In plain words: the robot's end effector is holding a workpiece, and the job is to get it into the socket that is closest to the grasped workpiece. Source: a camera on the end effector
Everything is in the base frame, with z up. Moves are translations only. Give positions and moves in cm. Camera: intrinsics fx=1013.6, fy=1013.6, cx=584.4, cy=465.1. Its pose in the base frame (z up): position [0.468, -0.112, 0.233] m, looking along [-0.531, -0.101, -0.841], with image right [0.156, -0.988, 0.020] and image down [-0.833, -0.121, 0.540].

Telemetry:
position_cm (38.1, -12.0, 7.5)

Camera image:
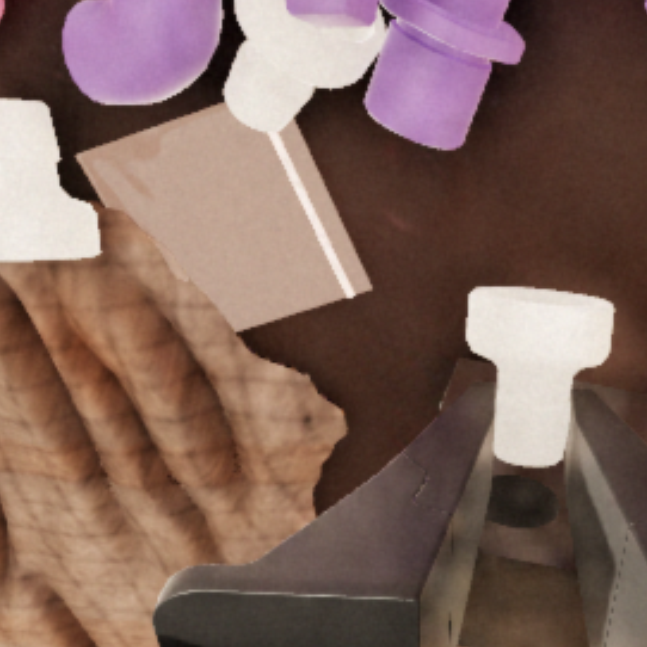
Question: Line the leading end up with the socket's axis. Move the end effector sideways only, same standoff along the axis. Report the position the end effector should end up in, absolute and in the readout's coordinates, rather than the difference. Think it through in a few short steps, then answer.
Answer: Now at (38.1, -12.0, 7.5)
Move by (0.0, 0.1, 0.0)
x: 38.1 + 0.0 = 38.1
y: -12.0 + 0.1 = -11.9
z: 7.5 + 0.0 = 7.5
Answer: (38.1, -11.9, 7.5)
